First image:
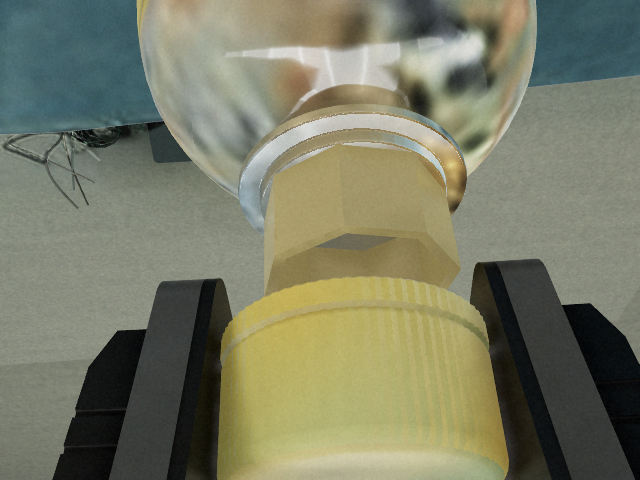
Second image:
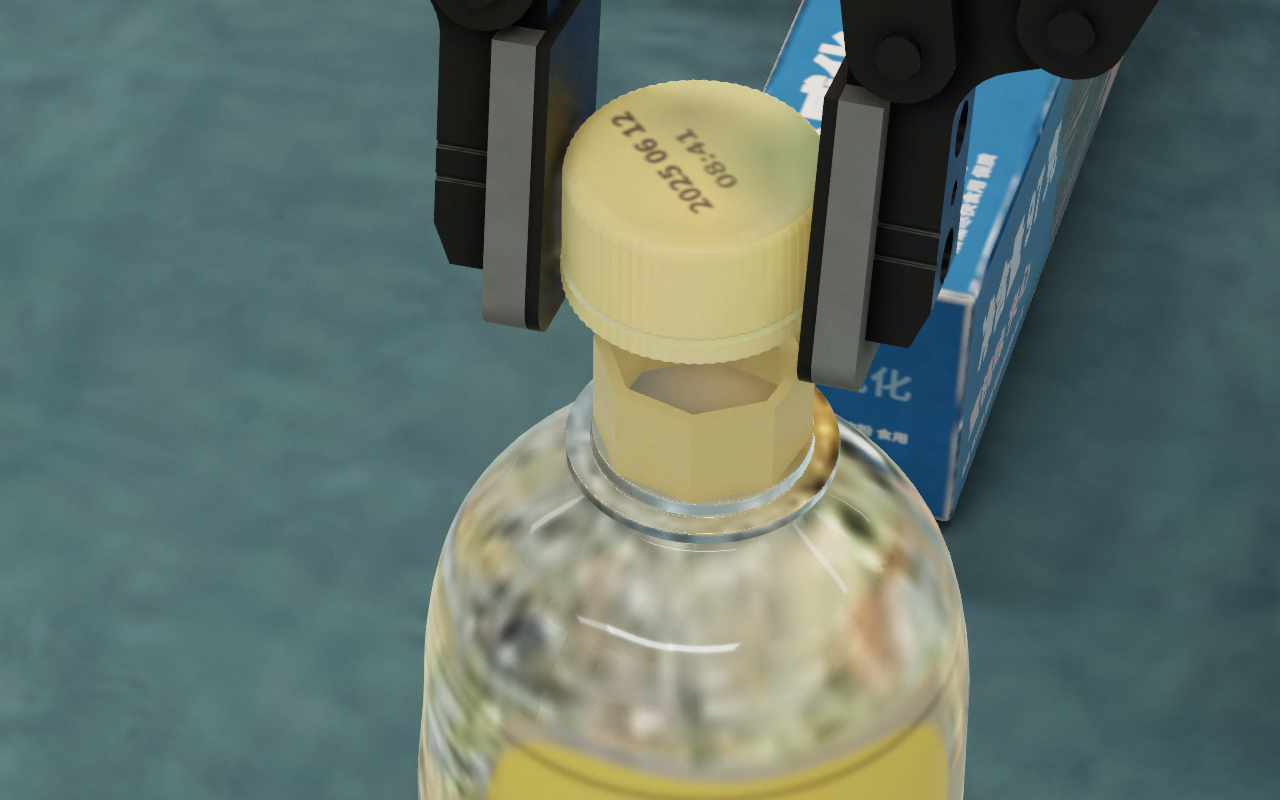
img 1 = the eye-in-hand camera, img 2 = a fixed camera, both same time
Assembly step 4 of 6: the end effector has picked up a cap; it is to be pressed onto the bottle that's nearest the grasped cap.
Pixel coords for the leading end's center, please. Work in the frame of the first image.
(353, 344)

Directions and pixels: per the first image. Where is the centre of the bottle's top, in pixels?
(360, 283)

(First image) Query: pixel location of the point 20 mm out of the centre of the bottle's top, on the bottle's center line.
(375, 437)

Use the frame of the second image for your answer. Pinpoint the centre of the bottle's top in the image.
(704, 346)

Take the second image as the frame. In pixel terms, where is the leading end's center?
(696, 272)

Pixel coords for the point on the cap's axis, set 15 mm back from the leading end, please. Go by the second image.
(696, 172)

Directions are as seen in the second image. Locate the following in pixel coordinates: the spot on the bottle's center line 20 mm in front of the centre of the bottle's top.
(708, 215)

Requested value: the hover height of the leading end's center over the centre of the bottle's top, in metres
0.0095 m

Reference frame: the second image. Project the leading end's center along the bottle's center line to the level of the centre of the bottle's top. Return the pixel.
(694, 333)

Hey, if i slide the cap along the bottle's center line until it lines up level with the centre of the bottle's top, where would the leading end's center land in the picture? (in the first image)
(347, 276)

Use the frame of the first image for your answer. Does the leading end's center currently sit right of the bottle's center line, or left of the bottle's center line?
Left

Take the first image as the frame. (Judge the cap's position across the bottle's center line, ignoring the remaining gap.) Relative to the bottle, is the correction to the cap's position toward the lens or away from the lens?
Away from the lens

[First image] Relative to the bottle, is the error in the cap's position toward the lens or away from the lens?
Toward the lens

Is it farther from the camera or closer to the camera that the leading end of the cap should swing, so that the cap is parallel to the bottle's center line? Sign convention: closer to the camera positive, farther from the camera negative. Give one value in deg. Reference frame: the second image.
0
